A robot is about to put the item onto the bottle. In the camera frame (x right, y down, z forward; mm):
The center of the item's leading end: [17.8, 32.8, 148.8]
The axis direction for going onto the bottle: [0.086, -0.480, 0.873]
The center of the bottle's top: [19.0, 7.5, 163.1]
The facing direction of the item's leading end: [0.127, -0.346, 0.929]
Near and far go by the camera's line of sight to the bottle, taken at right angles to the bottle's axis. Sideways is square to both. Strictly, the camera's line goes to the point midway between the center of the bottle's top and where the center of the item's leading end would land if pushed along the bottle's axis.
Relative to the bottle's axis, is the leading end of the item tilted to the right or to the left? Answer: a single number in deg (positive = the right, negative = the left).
2
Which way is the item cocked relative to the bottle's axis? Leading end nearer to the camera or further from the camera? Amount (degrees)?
8° further
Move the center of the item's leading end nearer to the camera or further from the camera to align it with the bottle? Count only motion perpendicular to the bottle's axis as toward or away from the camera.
nearer
